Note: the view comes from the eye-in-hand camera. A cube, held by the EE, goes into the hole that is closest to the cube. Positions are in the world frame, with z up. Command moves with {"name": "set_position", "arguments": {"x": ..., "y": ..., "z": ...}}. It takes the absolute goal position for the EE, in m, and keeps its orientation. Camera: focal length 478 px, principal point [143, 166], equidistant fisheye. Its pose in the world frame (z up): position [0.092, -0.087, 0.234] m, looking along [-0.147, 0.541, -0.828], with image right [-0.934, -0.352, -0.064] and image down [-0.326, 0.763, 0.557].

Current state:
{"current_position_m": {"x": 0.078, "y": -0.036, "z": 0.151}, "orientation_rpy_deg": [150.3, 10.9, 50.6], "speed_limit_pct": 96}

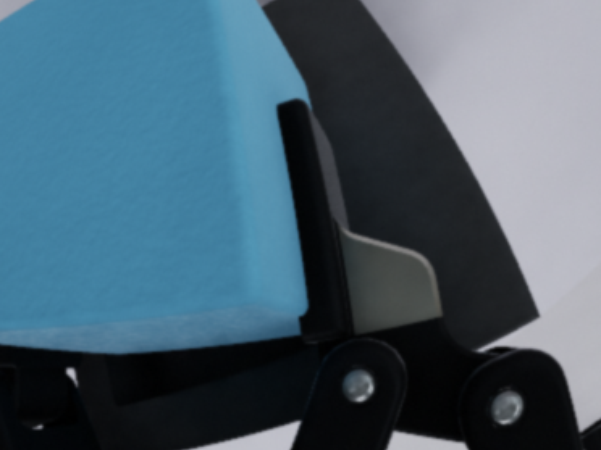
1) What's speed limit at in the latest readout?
96%

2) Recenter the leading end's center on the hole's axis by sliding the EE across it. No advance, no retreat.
{"name": "set_position", "arguments": {"x": 0.083, "y": -0.025, "z": 0.155}}

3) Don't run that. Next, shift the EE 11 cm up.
{"name": "set_position", "arguments": {"x": 0.078, "y": -0.036, "z": 0.261}}
